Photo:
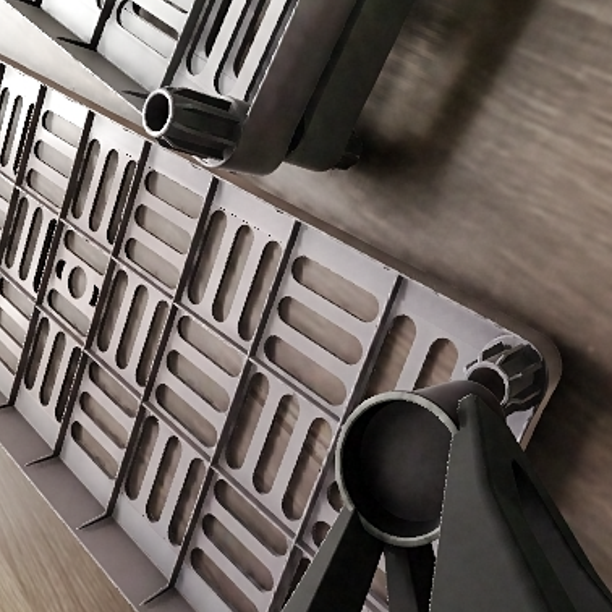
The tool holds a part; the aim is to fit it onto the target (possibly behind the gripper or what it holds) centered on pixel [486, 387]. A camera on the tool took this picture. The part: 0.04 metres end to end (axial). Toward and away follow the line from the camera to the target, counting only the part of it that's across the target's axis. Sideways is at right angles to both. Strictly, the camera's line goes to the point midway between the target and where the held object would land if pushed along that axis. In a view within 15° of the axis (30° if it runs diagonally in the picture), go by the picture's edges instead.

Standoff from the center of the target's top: 11 mm
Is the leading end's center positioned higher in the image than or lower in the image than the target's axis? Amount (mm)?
Lower, 5 mm
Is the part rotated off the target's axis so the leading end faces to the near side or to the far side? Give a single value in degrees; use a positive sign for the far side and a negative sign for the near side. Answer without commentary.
8
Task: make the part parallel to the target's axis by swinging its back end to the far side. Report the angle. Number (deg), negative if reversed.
8
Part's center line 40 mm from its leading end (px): (399, 468)
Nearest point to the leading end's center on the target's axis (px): (469, 396)
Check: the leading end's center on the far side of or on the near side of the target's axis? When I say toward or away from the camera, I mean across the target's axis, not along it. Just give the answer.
Far side
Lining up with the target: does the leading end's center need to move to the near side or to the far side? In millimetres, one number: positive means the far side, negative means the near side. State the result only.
-5
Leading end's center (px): (465, 423)
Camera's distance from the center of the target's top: 14.7 cm
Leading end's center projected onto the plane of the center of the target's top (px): (481, 413)
